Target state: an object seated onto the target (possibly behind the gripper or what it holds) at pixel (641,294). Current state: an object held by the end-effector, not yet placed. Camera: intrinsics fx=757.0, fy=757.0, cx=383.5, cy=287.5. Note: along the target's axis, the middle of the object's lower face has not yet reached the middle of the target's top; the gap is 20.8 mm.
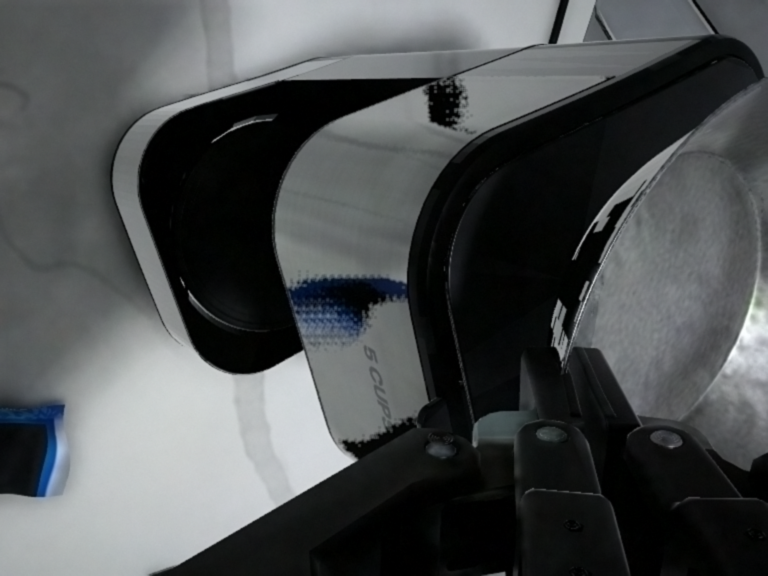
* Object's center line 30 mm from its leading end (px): (759, 345)

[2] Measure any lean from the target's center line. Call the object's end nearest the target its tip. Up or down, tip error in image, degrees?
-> Up 6°

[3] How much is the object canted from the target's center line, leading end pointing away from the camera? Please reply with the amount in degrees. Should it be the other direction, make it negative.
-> 0

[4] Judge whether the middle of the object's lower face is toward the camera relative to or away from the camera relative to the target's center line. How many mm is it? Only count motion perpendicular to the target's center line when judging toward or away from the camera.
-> Toward, 23.9 mm

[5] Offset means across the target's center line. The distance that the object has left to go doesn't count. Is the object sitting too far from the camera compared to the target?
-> No
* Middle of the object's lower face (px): (656, 306)
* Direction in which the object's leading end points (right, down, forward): [-0.57, -0.30, 0.76]
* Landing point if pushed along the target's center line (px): (595, 291)
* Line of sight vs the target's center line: 58 degrees
